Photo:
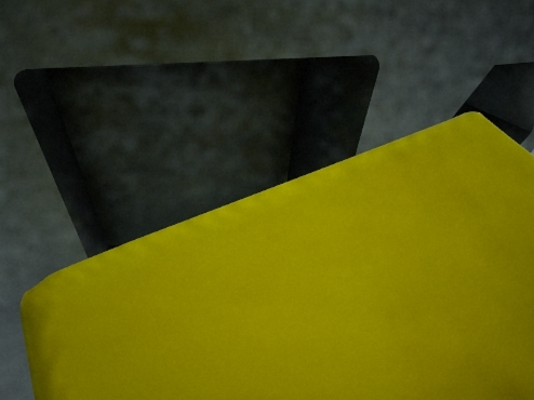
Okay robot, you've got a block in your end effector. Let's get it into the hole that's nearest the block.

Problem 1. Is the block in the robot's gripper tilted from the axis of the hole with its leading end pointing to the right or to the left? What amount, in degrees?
1° left

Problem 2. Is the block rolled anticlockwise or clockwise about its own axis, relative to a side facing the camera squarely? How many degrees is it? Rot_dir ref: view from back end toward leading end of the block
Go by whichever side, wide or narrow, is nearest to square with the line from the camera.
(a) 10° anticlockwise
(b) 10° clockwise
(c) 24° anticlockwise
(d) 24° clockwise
d

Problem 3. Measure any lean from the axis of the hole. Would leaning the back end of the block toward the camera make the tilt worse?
No

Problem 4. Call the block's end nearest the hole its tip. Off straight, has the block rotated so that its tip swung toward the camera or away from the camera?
Toward the camera

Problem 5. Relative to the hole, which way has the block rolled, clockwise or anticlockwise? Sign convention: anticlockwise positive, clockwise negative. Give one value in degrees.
1

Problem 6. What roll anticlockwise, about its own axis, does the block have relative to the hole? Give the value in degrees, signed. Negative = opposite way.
1

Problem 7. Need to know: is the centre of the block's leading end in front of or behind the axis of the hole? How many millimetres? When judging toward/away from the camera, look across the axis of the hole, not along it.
0.3 mm behind

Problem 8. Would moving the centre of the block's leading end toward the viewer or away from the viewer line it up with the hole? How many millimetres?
0.3 mm toward
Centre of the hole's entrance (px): (239, 205)
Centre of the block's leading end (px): (278, 265)
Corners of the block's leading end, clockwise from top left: (4, 272), (475, 101), (335, 264), (132, 386)
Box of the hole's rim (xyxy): [7, 53, 383, 332]
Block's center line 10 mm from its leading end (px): (317, 325)
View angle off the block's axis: 76°
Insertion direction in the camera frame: [-0.46, -0.57, 0.68]
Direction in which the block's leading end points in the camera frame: [-0.54, -0.73, 0.42]
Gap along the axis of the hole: 15.1 mm
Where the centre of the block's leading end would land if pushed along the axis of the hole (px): (240, 205)
